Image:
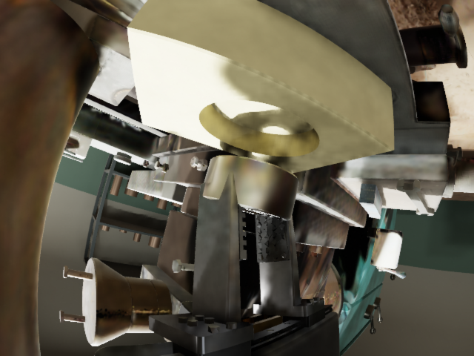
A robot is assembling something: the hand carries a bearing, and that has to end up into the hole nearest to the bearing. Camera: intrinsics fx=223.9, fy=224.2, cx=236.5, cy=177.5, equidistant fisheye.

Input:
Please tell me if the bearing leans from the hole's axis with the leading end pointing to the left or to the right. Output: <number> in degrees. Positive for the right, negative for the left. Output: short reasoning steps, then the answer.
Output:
Leading end at [254, 171]
20 mm back along its center line: [245, 206]
If it were straight, that would be at [246, 206]
The difference has a component of 0.5 px to the left
At about 1.86 px/mm, that's 0.5 / 1.86 = 0.3 mm
Its tail end leans asin(0.3 / 20) = 1° that way, so its leading end points to the right
So: 1

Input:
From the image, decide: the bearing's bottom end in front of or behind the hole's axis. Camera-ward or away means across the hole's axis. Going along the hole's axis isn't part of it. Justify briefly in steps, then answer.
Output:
Leading end at [254, 171], hole at [258, 134]
Gap along the axis ≈ 10.1 mm
Pushed straight in, it lands at [258, 154]
Its miss has a component of 19.3 px away from the viewer
Scale that way ≈ 0.68 px/mm
Offset = 19.3 / 0.68 = 28.4 mm
So: behind
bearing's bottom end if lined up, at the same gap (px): [253, 155]
